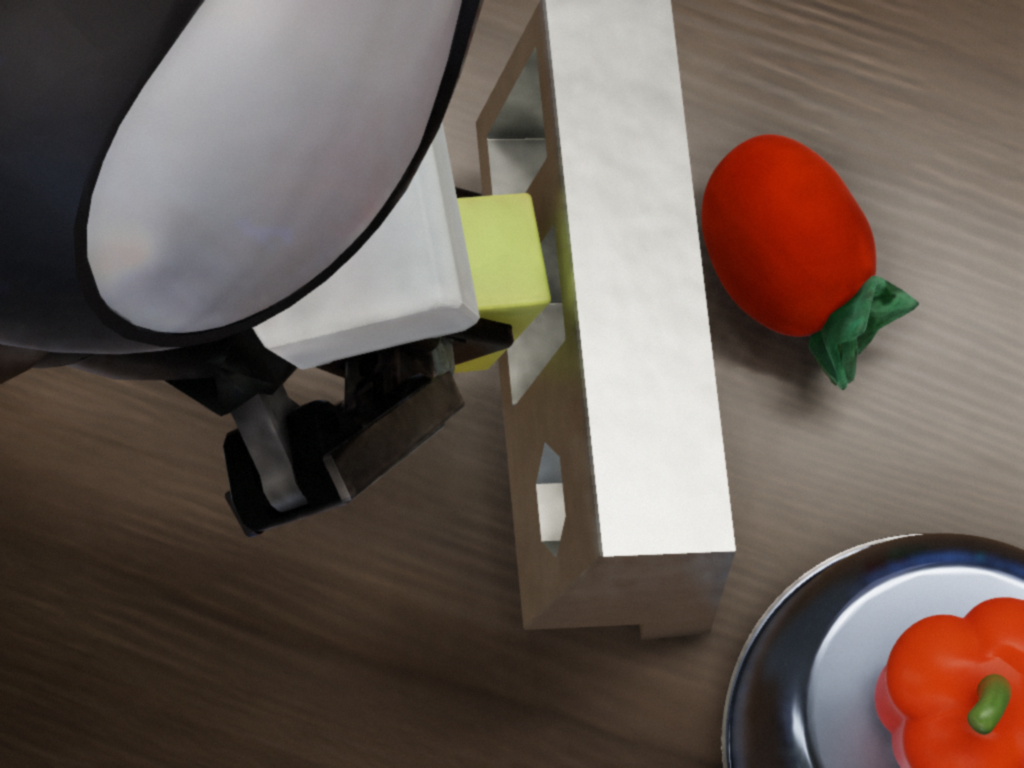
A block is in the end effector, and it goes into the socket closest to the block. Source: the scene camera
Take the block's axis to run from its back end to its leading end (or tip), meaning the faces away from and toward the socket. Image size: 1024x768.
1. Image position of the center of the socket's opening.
x=532, y=319

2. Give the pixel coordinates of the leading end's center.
x=510, y=284

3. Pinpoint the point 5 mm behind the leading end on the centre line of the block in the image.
x=492, y=285

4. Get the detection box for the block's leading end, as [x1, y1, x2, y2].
[471, 191, 553, 370]

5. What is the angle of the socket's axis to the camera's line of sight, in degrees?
76°

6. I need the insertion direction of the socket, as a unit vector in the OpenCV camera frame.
[0.97, -0.02, 0.23]

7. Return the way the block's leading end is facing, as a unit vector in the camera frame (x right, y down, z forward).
[0.95, -0.10, 0.30]

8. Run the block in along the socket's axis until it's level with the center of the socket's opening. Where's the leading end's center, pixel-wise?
x=530, y=283

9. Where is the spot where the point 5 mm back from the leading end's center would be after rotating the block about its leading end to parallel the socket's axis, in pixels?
x=492, y=284

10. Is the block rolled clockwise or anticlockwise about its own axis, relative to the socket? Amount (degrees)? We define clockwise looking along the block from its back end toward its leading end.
clockwise, 1°

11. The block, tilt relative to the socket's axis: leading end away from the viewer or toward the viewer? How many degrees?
away, 4°

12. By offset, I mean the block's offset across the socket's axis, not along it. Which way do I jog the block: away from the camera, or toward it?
toward

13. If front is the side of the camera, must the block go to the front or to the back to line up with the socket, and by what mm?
To the front, 1.9 mm.

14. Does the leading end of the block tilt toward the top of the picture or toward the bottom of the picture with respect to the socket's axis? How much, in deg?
up, 4°

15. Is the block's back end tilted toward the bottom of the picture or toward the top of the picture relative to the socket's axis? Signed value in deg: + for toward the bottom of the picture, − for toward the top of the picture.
4
